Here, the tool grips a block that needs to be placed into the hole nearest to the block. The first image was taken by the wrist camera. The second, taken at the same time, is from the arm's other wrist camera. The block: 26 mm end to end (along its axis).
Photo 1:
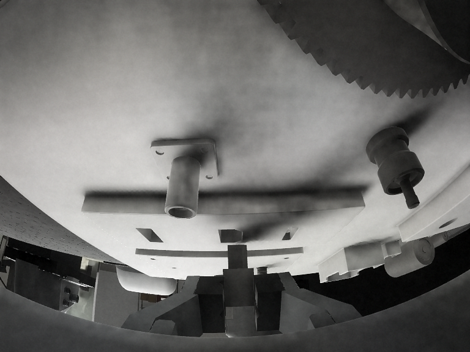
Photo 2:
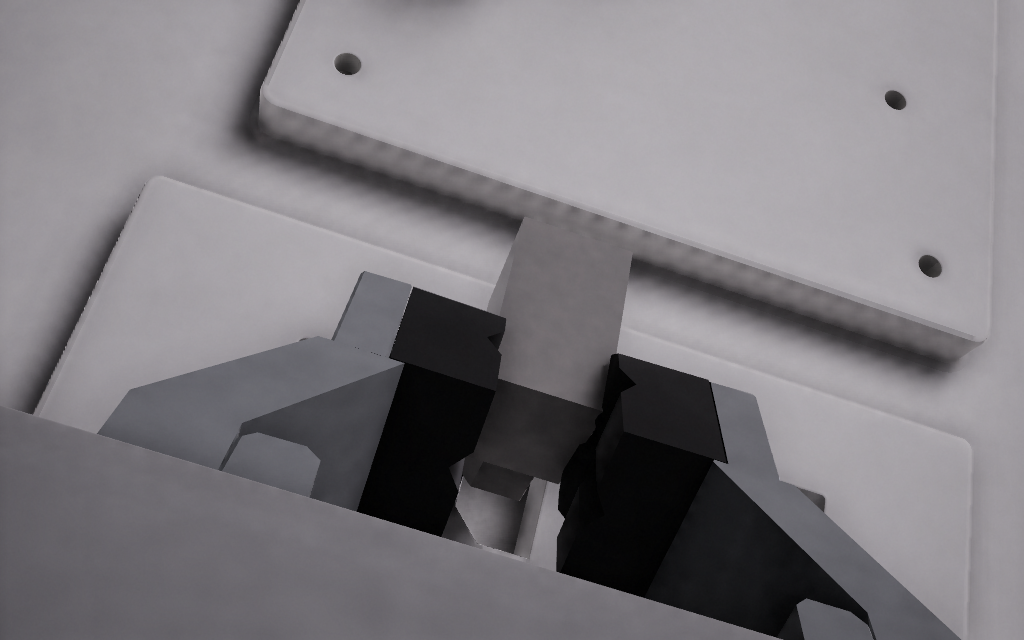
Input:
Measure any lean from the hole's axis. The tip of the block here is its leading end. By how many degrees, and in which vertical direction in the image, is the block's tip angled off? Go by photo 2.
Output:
9° down

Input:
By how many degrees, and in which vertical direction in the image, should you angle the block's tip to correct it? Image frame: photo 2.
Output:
9° up

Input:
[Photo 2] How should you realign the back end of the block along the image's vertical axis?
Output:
Tilt it down

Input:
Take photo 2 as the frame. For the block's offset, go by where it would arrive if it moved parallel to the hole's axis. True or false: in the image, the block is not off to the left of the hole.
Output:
False

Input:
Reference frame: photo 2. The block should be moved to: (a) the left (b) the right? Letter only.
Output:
b

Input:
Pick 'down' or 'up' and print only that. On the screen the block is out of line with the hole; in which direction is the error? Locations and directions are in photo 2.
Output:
up

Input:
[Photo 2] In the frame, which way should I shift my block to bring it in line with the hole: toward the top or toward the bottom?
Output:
bottom

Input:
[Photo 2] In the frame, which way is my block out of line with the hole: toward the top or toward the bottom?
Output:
top

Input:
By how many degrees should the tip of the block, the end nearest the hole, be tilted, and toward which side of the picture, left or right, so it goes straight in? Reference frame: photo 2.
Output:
2° to the right

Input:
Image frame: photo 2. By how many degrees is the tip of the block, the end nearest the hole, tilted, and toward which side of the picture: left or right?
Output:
2° to the left

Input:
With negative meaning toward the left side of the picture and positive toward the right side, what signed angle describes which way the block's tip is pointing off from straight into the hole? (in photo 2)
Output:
-2°
